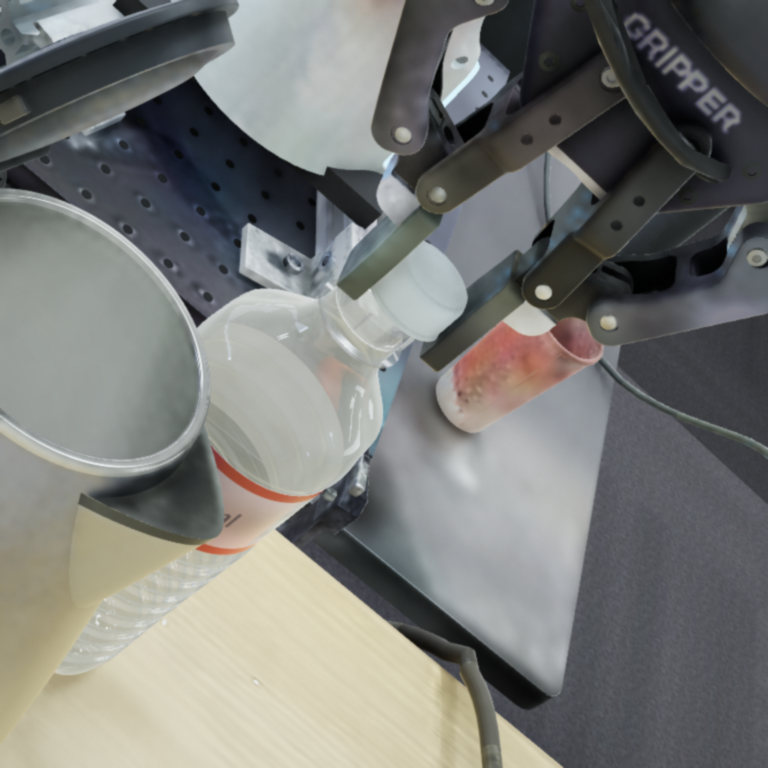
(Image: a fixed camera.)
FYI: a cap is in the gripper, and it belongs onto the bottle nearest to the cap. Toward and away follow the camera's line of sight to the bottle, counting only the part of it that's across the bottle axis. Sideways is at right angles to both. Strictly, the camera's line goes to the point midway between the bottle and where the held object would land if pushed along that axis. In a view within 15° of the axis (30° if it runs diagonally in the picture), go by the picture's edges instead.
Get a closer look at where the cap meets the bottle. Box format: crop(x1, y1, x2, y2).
crop(320, 220, 490, 390)
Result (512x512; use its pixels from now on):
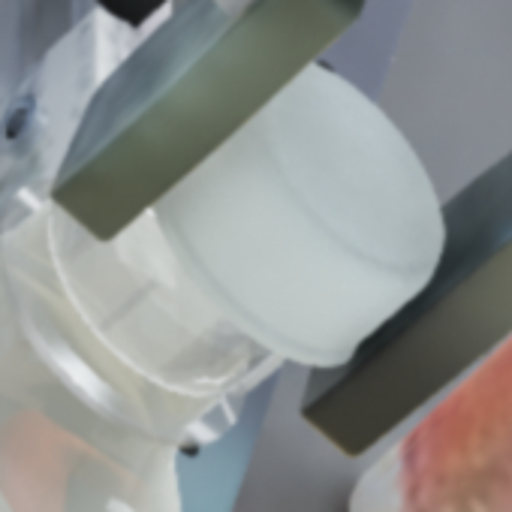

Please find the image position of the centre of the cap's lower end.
(260,239)

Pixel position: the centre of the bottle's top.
(200,244)

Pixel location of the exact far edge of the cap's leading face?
(317,188)

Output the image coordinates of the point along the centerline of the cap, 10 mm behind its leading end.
(330,179)

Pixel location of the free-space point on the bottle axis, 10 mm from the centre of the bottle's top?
(268,184)

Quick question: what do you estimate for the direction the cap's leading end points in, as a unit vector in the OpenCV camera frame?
[-0.65, 0.52, 0.55]

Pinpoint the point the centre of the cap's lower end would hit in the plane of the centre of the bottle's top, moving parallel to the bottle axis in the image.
(218,275)

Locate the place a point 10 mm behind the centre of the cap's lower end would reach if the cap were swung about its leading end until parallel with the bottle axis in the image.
(330,178)

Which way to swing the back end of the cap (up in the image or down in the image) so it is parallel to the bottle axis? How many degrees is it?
Up, 1 degree

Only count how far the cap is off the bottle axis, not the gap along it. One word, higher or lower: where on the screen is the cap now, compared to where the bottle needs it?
lower

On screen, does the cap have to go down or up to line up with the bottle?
Up
